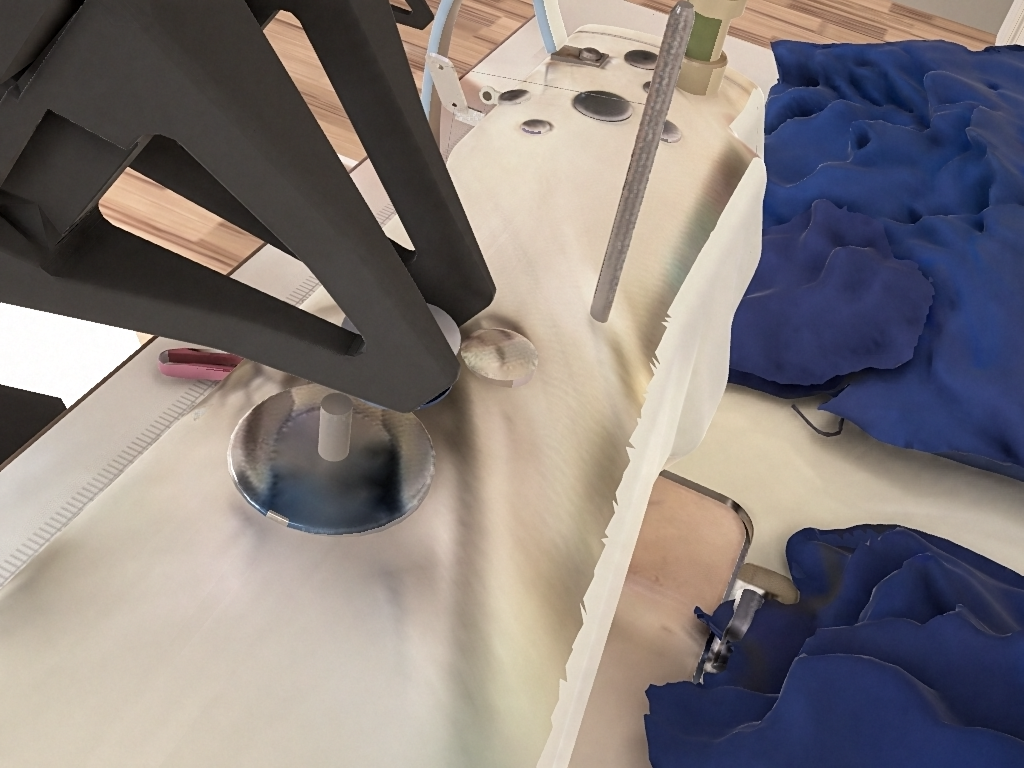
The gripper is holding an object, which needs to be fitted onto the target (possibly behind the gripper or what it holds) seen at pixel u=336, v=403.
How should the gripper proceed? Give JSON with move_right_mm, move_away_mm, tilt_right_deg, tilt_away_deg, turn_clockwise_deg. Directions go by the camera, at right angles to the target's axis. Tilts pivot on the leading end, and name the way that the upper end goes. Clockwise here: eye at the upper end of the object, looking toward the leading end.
{"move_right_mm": -10.0, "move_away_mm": -6.7, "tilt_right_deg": 0, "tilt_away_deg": 0, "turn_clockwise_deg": 0}
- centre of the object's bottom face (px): [397, 369]
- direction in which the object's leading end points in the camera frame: [-0.16, 0.72, 0.67]
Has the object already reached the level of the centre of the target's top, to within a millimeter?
no
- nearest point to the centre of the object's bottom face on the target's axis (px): [337, 390]
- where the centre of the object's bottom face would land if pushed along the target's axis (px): [395, 383]
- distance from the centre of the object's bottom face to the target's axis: 12 mm
